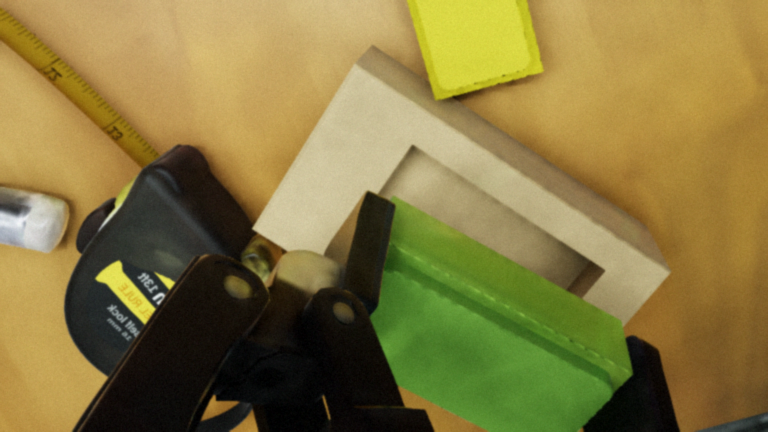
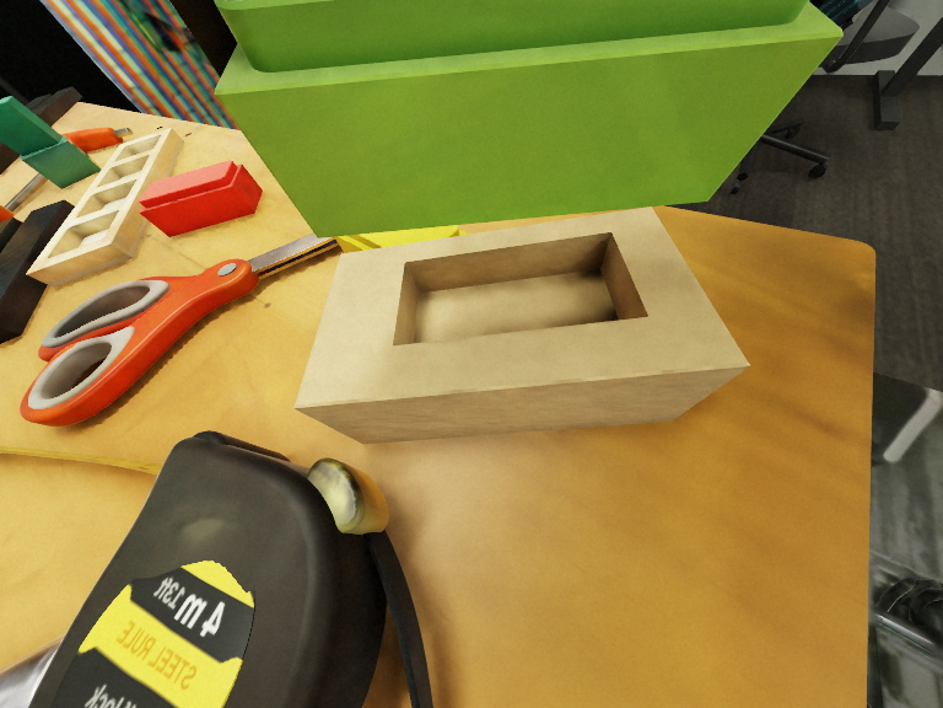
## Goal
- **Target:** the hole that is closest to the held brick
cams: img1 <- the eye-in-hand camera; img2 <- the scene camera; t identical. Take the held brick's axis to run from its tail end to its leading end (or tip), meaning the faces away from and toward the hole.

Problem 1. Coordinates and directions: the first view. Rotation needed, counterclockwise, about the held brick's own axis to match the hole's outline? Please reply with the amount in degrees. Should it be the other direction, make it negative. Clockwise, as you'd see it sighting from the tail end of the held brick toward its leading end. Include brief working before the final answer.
Across its leading end, its midline runs from (359,243) to (581,362)
Matched to the hole, that would run from (361,240) to (579,364)
So it's rolled about 2° counterclockwise
Final answer: -2

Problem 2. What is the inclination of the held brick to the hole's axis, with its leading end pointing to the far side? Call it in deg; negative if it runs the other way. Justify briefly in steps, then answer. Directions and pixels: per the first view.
If it were straight, the held brick would be seen about 26° from end-on
It's seen about 36° from end-on
Its tail end leans 36 - 26 = 10° to the far side, so its leading end points to the near side
Final answer: -10

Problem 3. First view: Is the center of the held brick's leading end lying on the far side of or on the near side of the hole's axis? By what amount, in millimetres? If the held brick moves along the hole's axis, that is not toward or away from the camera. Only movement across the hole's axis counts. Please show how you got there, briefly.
The first view: leading end at (473,304), hole at (476,252)
The second view: leading end at (501,157), hole at (508,285)
Let g be the gap along the axis, d the offset away from the first view's camera, and s the offset to the right in the first view
s ≈ -0.3 mm
In the first view it looks 12.7 mm out along the axis: 0.38 g + 0.93 d = 12.7
In the second view it looks 22.9 mm out along the axis: 0.7 g - 0.57 d + 0.43 s = 22.9
Solving: g = 33.0 mm, d = 0.2 mm
Final answer: far side, 0.2 mm

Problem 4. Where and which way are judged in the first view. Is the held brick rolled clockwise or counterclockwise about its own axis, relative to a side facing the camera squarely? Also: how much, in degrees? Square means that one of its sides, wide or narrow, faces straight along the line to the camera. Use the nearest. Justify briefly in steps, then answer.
Across its leading end, its midline runs from (359,243) to (581,362)
Square to the camera, that would run from (343,300) to (607,308)
So it's rolled about 32° clockwise
Final answer: clockwise, 32°
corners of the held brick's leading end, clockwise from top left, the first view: (391,194), (621,320), (545,401), (328,289)
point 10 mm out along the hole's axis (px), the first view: (475,266)
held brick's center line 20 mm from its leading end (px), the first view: (472,358)
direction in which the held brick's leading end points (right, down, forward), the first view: [0.11, -0.50, 0.86]
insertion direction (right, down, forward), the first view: [0.11, -0.33, 0.94]
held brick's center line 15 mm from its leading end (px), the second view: (507,43)
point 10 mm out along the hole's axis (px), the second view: (507,257)
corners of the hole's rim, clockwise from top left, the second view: (403,262), (611,232), (650,316), (392,345)
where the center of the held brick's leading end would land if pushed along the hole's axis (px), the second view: (508,286)
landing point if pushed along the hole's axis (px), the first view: (474,253)

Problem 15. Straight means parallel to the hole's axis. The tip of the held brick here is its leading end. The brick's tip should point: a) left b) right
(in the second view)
b

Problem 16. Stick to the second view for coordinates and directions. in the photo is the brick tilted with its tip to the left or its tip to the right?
left
